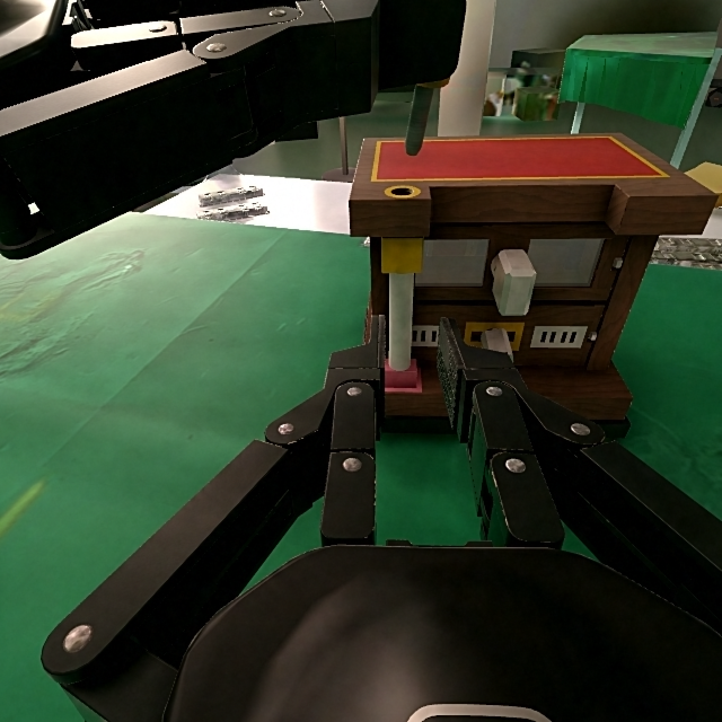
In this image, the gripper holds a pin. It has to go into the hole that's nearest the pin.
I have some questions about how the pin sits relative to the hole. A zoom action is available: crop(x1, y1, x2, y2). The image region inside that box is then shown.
crop(320, 50, 500, 230)
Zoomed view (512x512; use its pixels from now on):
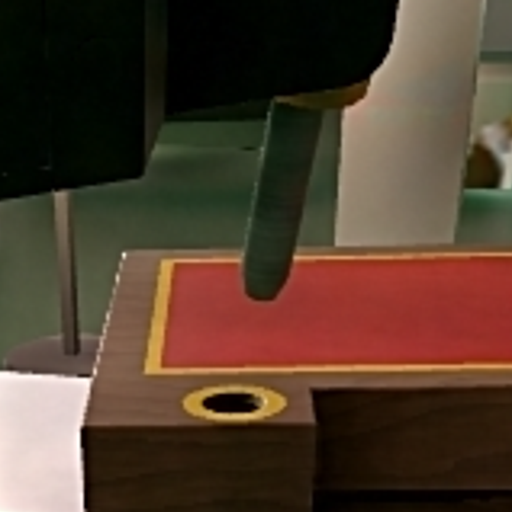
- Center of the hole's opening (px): (234, 402)
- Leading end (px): (260, 294)
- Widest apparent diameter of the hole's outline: 57 px
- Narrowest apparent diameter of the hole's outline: 19 px
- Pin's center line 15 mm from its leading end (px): (285, 168)
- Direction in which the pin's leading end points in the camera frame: [-0.10, 0.60, 0.80]
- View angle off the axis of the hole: 71.5°
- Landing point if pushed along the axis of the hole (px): (257, 397)

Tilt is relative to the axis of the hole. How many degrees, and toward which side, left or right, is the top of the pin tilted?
8.9 degrees, right

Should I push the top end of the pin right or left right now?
Left

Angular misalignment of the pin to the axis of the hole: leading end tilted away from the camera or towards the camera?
Away

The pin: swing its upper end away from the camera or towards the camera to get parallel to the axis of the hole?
Away

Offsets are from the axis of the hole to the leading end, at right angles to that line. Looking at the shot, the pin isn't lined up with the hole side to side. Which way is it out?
Right

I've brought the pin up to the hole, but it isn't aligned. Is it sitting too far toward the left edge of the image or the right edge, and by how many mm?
The right edge, 3 mm
